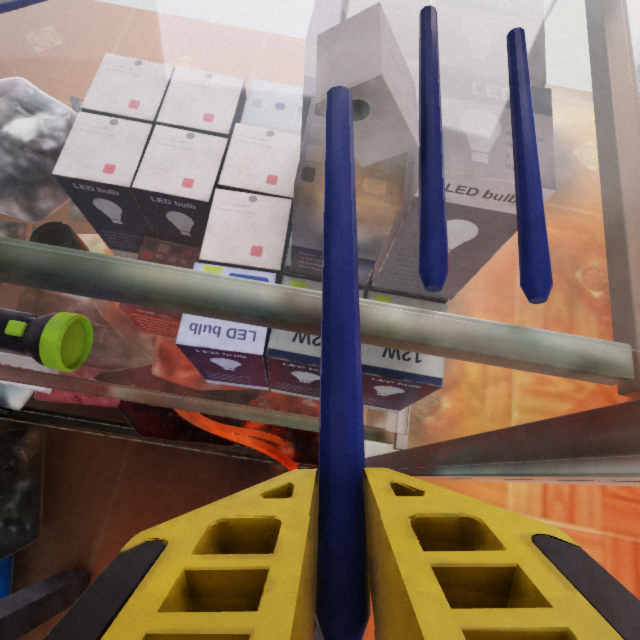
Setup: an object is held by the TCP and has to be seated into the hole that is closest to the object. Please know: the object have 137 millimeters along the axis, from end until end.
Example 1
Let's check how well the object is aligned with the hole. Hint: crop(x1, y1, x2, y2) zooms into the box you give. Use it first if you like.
crop(260, 0, 510, 250)
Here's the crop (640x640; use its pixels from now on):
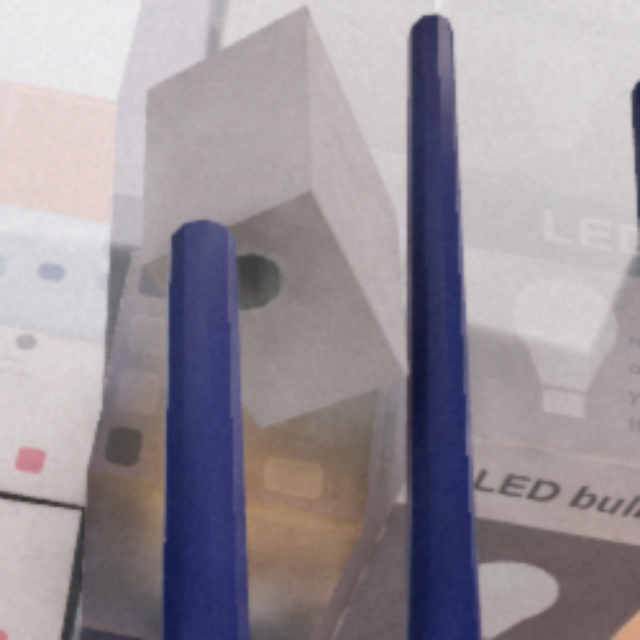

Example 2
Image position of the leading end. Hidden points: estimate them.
(201, 248)

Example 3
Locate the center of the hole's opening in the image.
(247, 283)

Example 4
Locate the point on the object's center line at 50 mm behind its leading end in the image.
(204, 622)

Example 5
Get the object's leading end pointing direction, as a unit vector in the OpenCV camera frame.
[0.01, -0.94, 0.35]

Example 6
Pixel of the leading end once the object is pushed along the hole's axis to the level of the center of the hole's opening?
(202, 179)

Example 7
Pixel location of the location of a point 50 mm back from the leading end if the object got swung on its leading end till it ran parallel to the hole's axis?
(198, 627)

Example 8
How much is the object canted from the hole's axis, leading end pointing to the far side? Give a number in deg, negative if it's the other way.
1

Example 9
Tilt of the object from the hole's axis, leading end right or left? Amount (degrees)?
left, 1°

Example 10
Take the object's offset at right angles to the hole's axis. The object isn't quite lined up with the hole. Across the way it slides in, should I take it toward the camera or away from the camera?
away

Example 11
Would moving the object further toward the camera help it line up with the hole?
No
